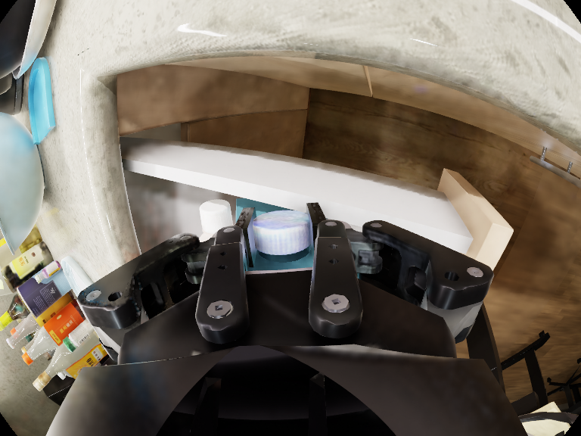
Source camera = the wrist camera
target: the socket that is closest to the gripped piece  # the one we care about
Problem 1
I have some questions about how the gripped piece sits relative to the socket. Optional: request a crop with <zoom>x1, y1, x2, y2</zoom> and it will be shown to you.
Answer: <zoom>240, 220, 360, 340</zoom>
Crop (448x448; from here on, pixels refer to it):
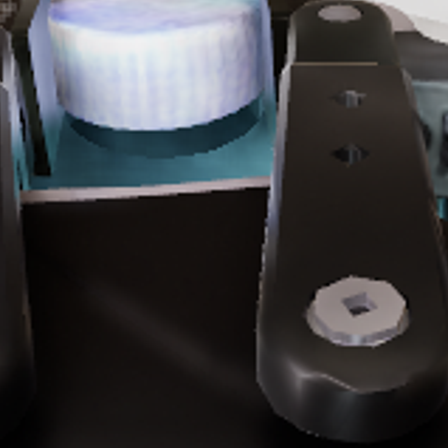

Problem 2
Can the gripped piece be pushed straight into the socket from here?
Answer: No. Swing the gripped piece's tail end 3 degrees right and 7 degrees towards the camera, pivoting on its leading end. Shift the gripped piece 10 mm away from the camera. Then slide it straight in.
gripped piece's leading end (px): (160, 80)
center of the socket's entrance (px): (163, 95)
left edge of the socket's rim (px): (61, 97)
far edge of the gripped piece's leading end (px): (160, 39)
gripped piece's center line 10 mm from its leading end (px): (155, 19)
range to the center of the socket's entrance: 15.1 cm
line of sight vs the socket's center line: 57 degrees
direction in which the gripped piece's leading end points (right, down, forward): [0.06, 0.94, 0.33]
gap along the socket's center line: 9 mm
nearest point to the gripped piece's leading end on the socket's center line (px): (162, 46)
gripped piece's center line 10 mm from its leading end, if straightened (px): (159, 23)
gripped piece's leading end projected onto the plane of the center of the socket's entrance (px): (162, 131)
